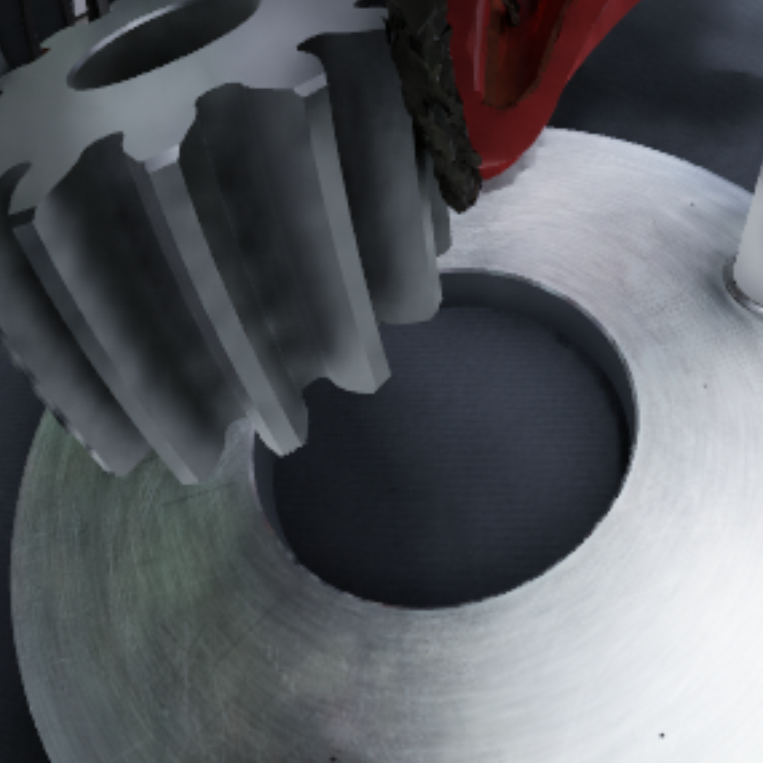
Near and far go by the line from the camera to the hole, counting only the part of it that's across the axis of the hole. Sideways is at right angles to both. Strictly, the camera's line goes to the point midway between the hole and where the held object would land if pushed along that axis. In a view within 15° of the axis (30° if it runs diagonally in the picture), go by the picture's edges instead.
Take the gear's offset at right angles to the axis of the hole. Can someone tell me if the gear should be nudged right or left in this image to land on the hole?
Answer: It should be nudged right.
